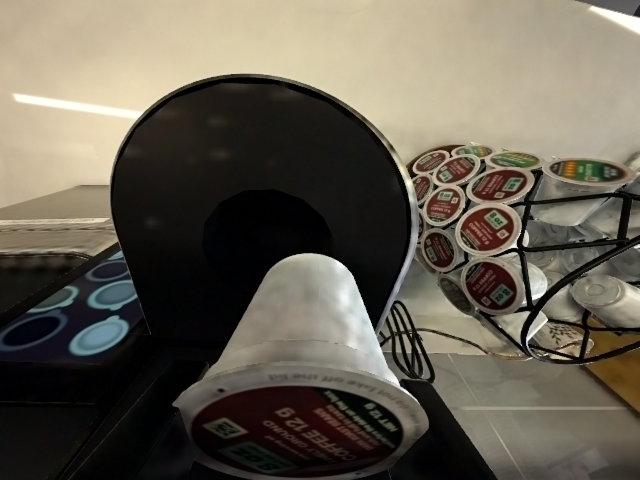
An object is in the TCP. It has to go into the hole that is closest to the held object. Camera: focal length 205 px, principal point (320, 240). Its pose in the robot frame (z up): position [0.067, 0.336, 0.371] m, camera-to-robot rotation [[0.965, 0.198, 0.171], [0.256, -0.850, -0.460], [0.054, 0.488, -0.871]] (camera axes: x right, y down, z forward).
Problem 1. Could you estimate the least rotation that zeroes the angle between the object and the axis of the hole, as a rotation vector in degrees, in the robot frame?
[1, 4, 0]
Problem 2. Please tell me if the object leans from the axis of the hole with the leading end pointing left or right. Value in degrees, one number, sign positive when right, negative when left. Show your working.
Leading end at (309, 289)
30 mm back along its center line: (303, 366)
If it were straight, that would be at (310, 367)
The difference has a component of 6.9 px left
At about 3.72 px/mm, that's 6.9 / 3.72 = 1.9 mm
Its rear end leans asin(1.9 / 30) = 4° that way, so its leading end points right
Final answer: 4
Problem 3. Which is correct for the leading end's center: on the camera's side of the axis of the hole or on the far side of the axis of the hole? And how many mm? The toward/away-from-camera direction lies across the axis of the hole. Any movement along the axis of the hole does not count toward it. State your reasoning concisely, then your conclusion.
Leading end at (309, 289), hole at (270, 252)
Gap along the axis ≈ 14.5 mm
Pushed straight in, it lands at (309, 267)
Its miss has a component of 10.4 px away from the camera
Scale that way ≈ 1.85 px/mm
Offset = 10.4 / 1.85 = 5.6 mm
Final answer: Far side, 5.6 mm
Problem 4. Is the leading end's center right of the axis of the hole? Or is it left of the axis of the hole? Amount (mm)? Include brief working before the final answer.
Leading end at (309, 289), hole at (270, 252)
Gap along the axis ≈ 14.5 mm
Pushed straight in, it lands at (309, 267)
Its miss has a component of 40.1 px right
Scale that way ≈ 2.27 px/mm
Offset = 40.1 / 2.27 = 17.7 mm
Final answer: Right, 17.7 mm
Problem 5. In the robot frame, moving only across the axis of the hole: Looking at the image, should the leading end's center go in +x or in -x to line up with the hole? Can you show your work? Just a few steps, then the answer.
Move right ≈ -17.7 mm, along [1.00, 0.09, 0.00]
Move away from the camera ≈ -5.6 mm, along [0.09, -1.00, 0.00]
x: -17.7 × 1.0 + -5.6 × 0.09 = -18.2 mm
Final answer: -x
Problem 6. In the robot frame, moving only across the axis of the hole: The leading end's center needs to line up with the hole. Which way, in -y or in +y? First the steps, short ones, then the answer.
Move right ≈ -17.7 mm, along [1.00, 0.09, 0.00]
Move away from the camera ≈ -5.6 mm, along [0.09, -1.00, 0.00]
y: -17.7 × 0.09 + -5.6 × -1.0 = 4.0 mm
Final answer: +y
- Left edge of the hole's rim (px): (201, 244)
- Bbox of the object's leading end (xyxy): [264, 251, 354, 320]
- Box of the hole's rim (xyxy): [202, 189, 334, 299]
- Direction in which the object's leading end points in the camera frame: [0.00, -0.46, 0.89]
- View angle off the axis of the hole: 34 deg
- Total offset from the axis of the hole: 18.6 mm
